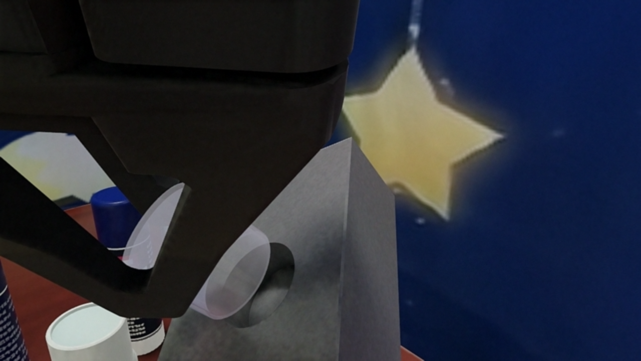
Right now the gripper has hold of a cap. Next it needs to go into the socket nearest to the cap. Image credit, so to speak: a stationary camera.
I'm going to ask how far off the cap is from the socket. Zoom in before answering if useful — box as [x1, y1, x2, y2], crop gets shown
[100, 111, 350, 361]
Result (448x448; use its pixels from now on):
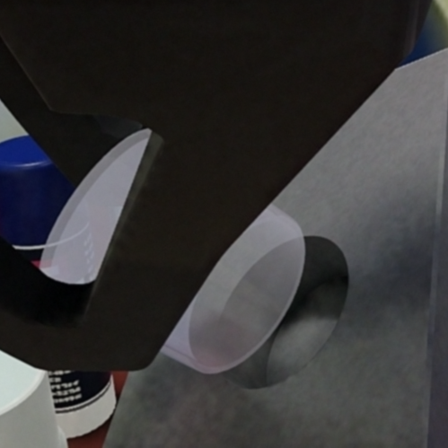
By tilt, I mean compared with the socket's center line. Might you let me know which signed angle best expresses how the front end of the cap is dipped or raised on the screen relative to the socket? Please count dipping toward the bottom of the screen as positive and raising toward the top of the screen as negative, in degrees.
-5°
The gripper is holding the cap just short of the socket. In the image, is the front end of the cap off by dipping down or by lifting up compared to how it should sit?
up
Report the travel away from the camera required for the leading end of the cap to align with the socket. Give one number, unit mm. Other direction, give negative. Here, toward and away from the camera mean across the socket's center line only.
1.2
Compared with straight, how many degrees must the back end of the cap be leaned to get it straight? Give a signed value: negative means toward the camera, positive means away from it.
-4°
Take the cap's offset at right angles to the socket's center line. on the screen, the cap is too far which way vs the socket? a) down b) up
a
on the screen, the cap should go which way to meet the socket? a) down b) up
b
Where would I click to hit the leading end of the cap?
[243, 289]
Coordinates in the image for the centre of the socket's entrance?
[279, 307]
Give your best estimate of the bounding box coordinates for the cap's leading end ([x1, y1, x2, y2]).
[184, 214, 305, 374]
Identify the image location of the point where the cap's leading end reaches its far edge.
[210, 264]
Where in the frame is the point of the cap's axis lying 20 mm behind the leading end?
[131, 223]
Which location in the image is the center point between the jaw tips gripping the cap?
[120, 274]
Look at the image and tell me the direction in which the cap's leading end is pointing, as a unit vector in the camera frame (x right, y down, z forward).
[0.62, 0.56, 0.55]
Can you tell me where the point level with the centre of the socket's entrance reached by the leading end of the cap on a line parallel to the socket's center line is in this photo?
[278, 316]
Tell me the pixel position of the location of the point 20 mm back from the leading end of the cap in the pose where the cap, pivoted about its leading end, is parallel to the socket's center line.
[143, 215]
